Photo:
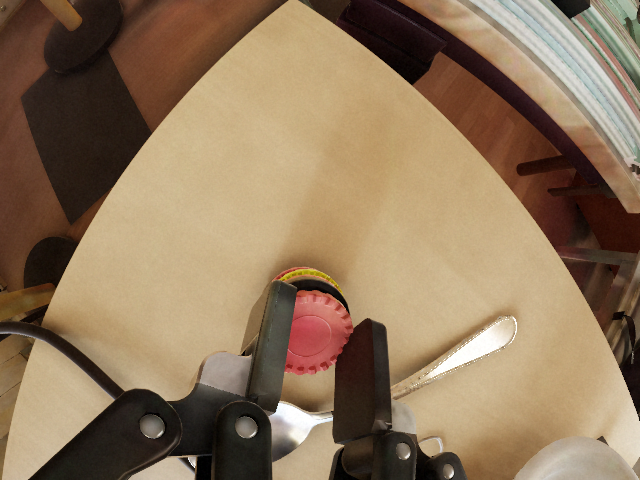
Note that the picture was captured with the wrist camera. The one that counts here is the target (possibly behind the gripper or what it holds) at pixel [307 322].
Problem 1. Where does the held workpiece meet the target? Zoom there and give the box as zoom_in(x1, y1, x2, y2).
zoom_in(240, 260, 400, 420)
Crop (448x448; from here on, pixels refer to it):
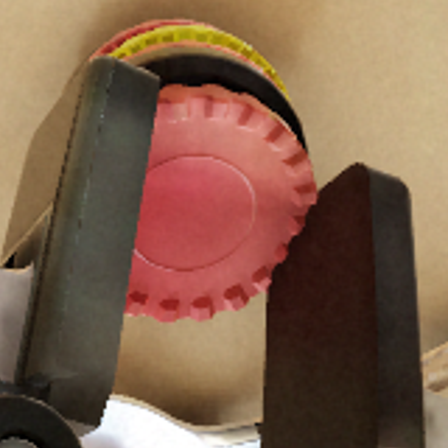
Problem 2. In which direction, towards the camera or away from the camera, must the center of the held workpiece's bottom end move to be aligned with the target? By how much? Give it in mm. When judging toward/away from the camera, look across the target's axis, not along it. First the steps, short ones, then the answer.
Leading end at (184, 199), target at (189, 174)
Gap along the axis ≈ 2.6 mm
Pushed straight on, it lands at (182, 192)
Its miss has a component of 14.7 px away from the camera
Scale that way ≈ 7.28 px/mm
Offset = 14.7 / 7.28 = 2.0 mm
Final answer: towards, 2.0 mm
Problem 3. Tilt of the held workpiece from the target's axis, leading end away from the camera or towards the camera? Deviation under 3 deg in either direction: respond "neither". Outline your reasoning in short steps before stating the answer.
Leading end at (184, 199)
10 mm back along its center line: (199, 240)
If it were straight, that would be at (195, 228)
The difference has a component of 13.1 px away from the camera
At about 7.88 px/mm, that's 13.1 / 7.88 = 1.7 mm
Its tail end leans asin(1.7 / 10) = 10° that way, so its leading end points towards the camera
Final answer: towards
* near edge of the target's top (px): (147, 59)
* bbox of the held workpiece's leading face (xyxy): [57, 82, 306, 301]
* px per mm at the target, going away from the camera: 7.3
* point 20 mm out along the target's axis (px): (212, 232)
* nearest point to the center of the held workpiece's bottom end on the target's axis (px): (191, 181)
